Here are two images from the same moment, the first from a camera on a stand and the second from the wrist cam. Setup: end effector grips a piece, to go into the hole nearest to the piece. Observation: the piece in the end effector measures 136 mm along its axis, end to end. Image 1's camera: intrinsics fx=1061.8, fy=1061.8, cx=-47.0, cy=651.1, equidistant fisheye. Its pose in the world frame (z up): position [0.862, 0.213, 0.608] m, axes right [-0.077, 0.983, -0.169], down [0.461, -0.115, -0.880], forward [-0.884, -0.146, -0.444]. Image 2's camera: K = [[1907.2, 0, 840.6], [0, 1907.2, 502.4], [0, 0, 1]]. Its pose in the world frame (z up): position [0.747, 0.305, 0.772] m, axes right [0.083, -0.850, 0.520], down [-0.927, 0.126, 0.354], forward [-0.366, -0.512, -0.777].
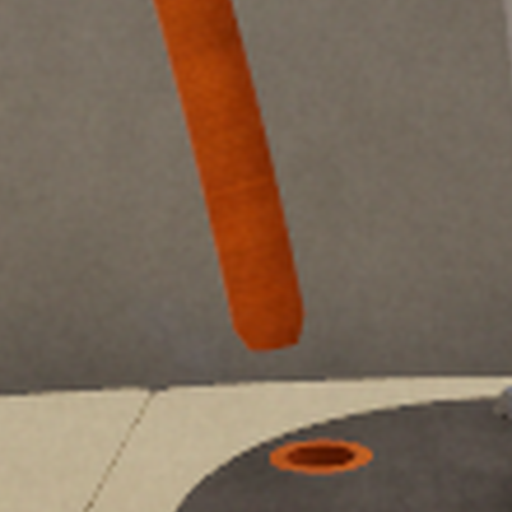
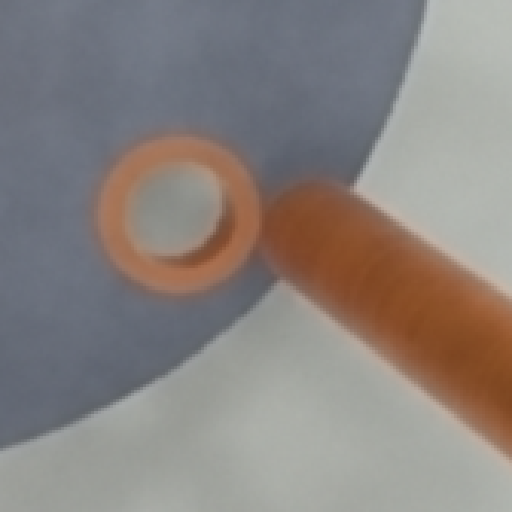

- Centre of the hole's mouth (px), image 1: (320, 456)
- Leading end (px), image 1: (273, 345)
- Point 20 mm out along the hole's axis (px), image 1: (313, 341)
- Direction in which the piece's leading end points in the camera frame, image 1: [0.26, 0.89, 0.38]
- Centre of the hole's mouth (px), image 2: (180, 215)
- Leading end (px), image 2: (301, 223)
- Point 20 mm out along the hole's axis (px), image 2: (228, 259)
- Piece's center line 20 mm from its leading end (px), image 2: (380, 281)
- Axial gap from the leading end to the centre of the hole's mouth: 2.09 cm
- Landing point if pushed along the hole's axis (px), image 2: (247, 180)
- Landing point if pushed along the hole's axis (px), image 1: (282, 467)
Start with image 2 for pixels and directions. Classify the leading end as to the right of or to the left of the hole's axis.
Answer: Right
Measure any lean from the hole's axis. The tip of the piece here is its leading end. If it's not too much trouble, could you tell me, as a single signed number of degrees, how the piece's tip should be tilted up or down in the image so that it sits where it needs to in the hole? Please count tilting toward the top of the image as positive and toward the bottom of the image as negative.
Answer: -4°
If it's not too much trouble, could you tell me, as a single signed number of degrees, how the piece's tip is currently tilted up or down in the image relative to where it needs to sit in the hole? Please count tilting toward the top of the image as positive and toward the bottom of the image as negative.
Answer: +4°
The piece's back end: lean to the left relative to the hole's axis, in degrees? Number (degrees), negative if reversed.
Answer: -5
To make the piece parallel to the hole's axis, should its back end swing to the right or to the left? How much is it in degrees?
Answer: 5° left
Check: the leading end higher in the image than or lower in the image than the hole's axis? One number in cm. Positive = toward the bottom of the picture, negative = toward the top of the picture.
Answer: -0.30
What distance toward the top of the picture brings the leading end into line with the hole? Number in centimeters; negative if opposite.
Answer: -0.30
